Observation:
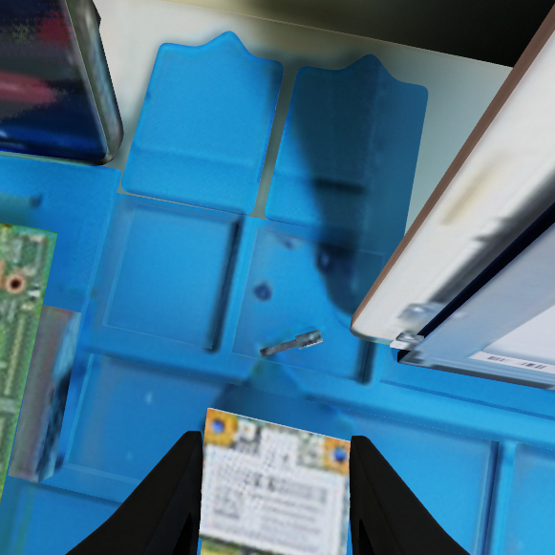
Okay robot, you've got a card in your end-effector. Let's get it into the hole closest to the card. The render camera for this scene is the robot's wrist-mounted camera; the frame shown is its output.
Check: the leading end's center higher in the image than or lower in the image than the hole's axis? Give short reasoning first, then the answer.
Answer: Leading end at (271, 494), hole at (277, 454)
Gap along the axis ≈ 27.0 mm
Pushed straight in, it lands at (273, 462)
Its miss has a component of 8.2 px down in the image
Scale that way ≈ 4.07 px/mm
Offset = 8.2 / 4.07 = 2.0 mm
So: Lower

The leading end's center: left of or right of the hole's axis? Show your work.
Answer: Leading end at (271, 494), hole at (277, 454)
Gap along the axis ≈ 27.0 mm
Pushed straight in, it lands at (273, 462)
Its miss has a component of 3.2 px left
Scale that way ≈ 3.87 px/mm
Offset = 3.2 / 3.87 = 0.8 mm
So: Left
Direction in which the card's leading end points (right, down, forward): [0.05, 0.25, 0.97]
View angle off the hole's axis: 12°
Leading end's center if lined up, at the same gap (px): (275, 484)
